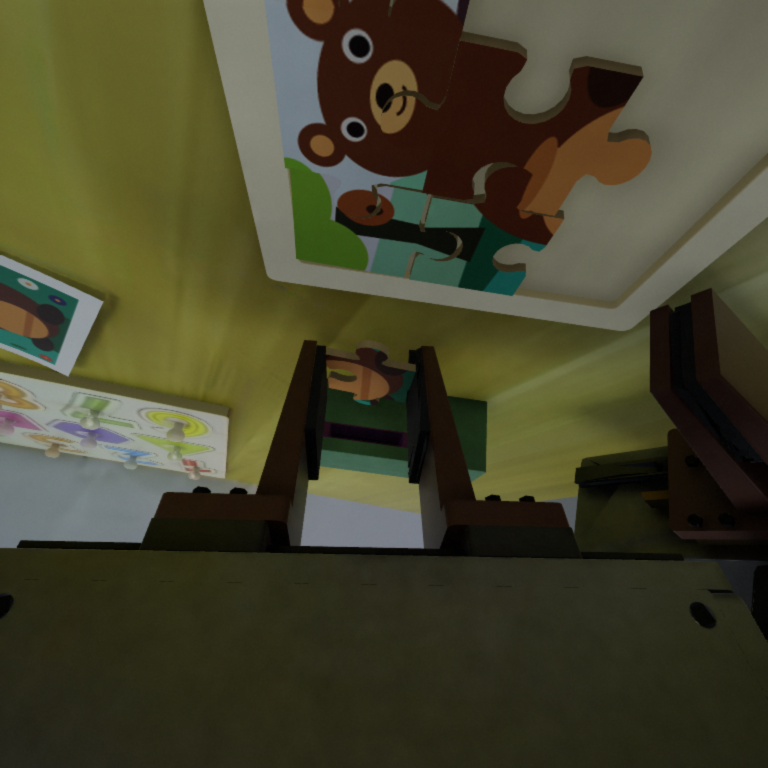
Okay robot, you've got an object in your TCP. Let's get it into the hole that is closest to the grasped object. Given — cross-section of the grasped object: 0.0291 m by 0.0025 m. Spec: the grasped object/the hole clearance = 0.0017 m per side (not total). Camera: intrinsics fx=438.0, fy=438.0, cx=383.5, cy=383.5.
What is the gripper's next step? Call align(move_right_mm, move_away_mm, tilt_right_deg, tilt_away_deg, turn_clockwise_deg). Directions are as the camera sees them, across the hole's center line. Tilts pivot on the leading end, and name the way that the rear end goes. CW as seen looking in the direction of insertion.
align(2.8, -7.2, 1, 1, -4)
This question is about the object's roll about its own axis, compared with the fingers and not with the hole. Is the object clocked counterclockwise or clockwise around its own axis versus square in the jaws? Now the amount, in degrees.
9° clockwise
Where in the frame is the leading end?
(366, 401)
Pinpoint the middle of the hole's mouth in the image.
(366, 434)
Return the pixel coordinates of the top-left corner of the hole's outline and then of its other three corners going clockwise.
(330, 423), (403, 433), (402, 446), (328, 435)
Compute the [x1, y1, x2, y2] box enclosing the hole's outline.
[328, 423, 403, 446]
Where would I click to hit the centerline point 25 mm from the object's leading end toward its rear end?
(369, 377)
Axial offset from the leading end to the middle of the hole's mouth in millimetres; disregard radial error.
20.7 mm
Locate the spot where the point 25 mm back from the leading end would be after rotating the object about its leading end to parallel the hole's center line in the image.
(370, 376)
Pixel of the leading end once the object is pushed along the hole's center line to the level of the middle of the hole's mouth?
(363, 418)
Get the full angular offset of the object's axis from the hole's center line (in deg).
2
